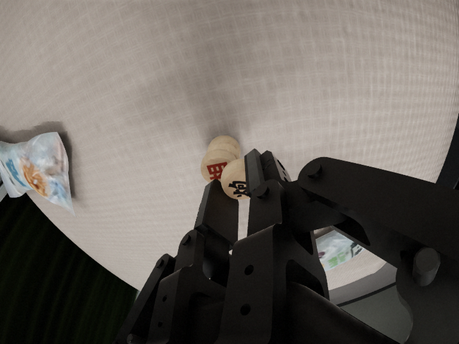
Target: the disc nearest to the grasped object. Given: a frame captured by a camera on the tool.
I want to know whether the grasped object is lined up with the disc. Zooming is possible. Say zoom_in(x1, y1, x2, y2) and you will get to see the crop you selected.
zoom_in(190, 110, 330, 250)
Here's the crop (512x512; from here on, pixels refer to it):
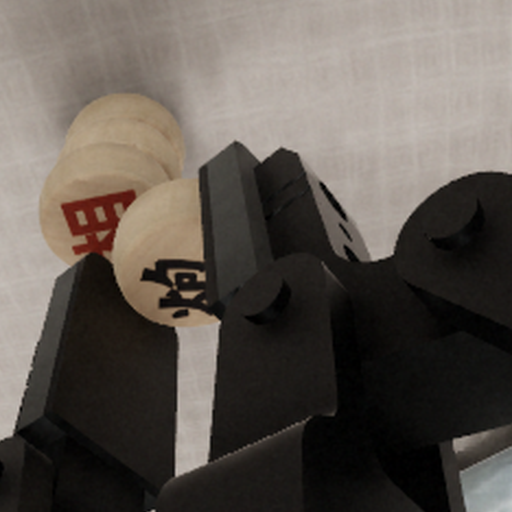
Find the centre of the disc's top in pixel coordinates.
(106, 228)
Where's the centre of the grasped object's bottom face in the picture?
(187, 233)
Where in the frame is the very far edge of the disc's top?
(108, 279)
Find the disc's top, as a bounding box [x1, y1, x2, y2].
[39, 173, 173, 278]
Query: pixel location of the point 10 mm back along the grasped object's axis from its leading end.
(195, 274)
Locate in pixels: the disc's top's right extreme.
(173, 229)
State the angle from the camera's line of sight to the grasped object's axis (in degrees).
39°
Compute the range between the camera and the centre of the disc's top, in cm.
12.5 cm
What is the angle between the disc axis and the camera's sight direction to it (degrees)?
38°
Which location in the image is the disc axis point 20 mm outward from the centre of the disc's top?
(100, 309)
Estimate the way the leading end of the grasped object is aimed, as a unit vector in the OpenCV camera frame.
[-0.07, -0.61, 0.79]
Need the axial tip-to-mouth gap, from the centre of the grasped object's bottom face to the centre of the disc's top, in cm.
0.63 cm
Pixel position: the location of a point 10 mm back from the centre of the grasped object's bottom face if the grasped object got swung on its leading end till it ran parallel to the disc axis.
(190, 274)
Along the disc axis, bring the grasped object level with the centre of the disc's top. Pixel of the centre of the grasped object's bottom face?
(185, 210)
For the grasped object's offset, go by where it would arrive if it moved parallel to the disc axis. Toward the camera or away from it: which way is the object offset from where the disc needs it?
Toward
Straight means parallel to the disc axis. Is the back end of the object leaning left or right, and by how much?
Right, 4°
